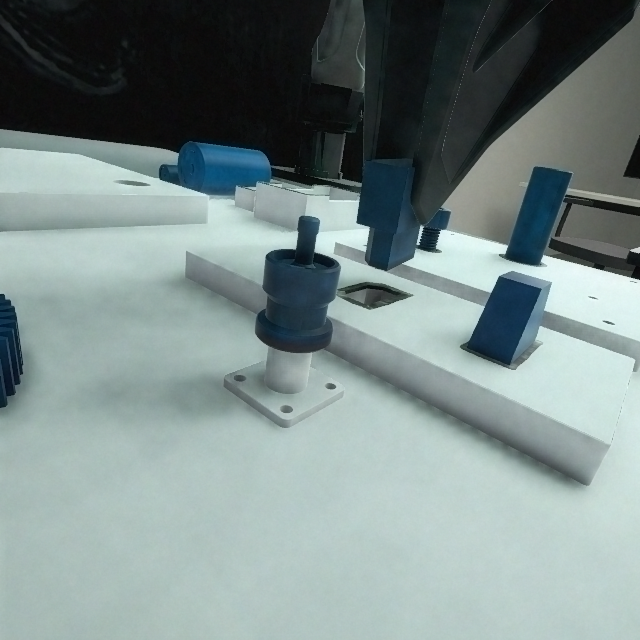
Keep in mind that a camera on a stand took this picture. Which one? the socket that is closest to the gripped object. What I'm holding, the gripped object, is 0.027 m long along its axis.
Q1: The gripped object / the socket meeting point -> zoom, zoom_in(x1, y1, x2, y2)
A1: zoom_in(270, 110, 490, 330)
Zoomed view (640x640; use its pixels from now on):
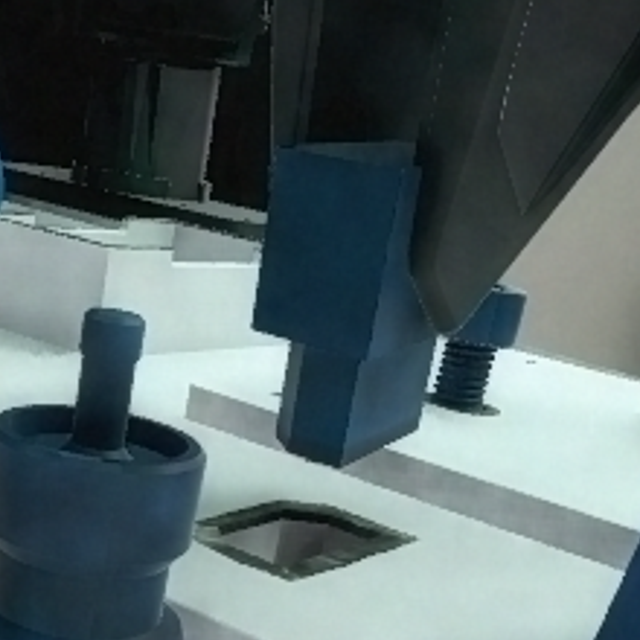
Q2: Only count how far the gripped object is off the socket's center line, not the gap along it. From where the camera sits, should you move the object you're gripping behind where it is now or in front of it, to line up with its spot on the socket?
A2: In front
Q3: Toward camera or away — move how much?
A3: 7.7 mm toward the camera.
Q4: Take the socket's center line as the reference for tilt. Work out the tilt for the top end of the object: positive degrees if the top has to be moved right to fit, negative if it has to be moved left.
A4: +1.9°
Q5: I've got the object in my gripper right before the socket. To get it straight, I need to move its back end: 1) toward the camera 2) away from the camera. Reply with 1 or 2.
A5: 2
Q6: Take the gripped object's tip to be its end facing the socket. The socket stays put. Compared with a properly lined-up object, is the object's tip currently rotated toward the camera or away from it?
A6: The tip is rotated 5.2° away from the camera.
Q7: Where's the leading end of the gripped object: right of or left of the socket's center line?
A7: Right
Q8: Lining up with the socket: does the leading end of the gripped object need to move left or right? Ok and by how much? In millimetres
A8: Left, 2.6 mm
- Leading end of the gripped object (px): (341, 436)
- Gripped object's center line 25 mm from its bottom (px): (389, 173)
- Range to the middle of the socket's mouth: 11.9 cm
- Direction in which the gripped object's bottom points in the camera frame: [-0.10, 0.88, 0.46]
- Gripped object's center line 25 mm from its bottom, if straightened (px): (398, 173)
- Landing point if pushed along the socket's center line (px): (323, 516)
